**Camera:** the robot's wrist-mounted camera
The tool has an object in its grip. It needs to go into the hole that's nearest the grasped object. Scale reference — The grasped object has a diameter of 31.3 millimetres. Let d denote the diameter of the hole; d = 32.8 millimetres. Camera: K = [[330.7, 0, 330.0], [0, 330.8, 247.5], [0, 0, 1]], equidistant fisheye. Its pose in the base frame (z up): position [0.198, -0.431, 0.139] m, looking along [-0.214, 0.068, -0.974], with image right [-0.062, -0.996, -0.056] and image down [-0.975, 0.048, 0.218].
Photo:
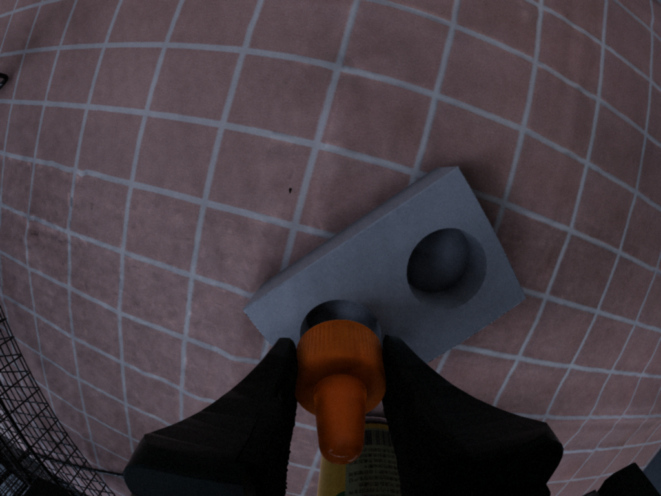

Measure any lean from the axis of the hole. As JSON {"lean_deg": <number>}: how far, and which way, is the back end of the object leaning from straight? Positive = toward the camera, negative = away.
{"lean_deg": -7.4}

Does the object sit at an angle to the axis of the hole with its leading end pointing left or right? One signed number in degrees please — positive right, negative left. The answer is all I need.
-3.7

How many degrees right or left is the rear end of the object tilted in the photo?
3.7° right.

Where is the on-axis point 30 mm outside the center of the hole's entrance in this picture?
x=337, y=380

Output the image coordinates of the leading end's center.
x=339, y=354

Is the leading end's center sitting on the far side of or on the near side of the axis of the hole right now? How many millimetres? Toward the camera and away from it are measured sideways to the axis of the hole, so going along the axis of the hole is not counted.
near side, 0.2 mm

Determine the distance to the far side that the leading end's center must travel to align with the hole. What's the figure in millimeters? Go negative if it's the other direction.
0.2

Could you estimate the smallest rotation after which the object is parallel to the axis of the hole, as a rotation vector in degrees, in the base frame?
[-3, 8, 0]

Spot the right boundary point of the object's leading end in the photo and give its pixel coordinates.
x=381, y=354

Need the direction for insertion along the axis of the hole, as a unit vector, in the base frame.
[0.00, 0.00, -1.00]

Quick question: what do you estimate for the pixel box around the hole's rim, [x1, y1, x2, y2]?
[300, 299, 381, 370]

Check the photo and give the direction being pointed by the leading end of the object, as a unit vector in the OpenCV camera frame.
[0.00, -0.34, 0.94]

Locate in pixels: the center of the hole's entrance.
x=340, y=337

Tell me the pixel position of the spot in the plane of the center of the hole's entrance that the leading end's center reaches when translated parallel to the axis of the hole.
x=340, y=336

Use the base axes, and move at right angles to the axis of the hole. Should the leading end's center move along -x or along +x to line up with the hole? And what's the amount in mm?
-x, 0.2 mm
